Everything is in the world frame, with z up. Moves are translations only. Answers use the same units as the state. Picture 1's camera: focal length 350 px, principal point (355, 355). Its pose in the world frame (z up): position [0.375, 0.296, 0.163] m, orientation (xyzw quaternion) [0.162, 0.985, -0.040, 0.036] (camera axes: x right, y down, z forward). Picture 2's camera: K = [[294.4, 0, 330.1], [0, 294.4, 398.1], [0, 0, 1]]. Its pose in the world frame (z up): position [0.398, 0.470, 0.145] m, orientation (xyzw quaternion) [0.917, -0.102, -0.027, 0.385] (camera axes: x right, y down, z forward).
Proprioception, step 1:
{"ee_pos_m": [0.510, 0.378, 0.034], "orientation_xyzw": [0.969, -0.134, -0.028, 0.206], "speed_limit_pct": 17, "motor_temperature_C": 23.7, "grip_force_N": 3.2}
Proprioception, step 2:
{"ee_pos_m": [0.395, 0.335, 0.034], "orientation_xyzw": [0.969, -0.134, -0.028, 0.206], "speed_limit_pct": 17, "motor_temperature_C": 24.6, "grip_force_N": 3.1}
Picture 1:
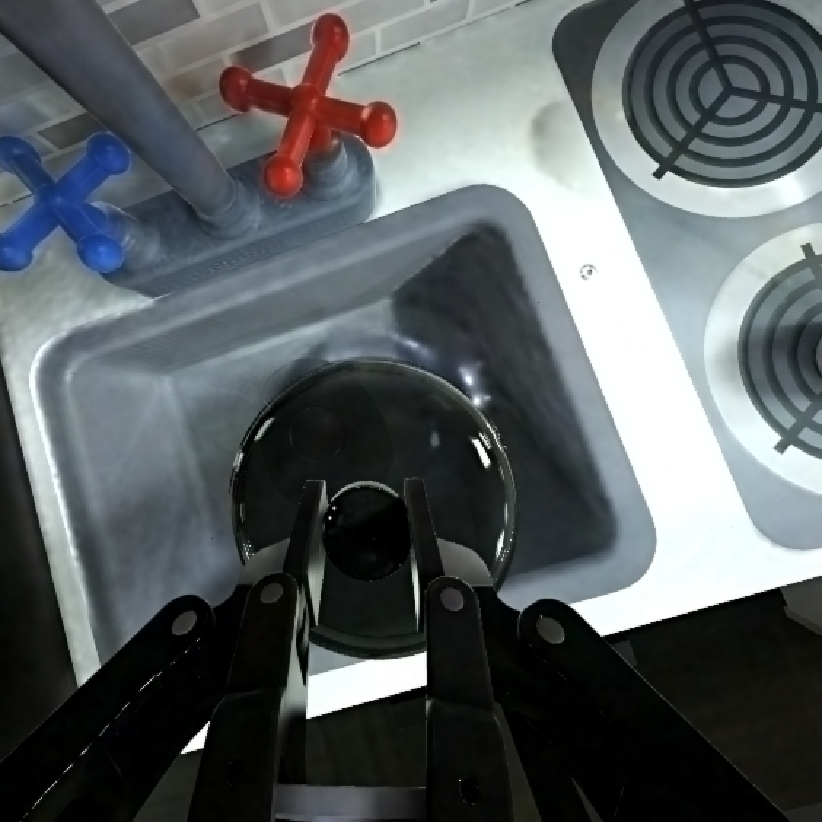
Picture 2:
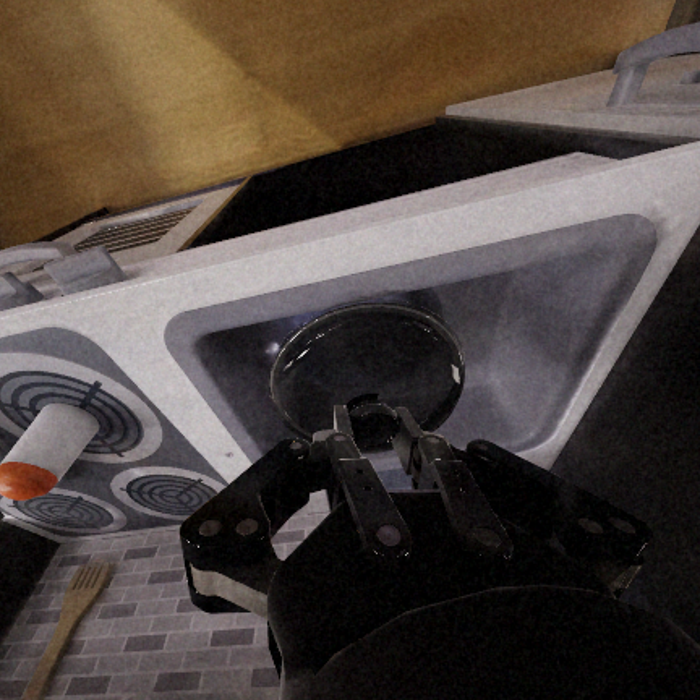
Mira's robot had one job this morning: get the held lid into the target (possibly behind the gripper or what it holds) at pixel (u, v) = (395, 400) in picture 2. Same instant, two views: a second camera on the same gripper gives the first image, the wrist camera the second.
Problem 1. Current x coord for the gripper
0.395 m
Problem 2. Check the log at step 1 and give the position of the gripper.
[0.510, 0.378, 0.034]
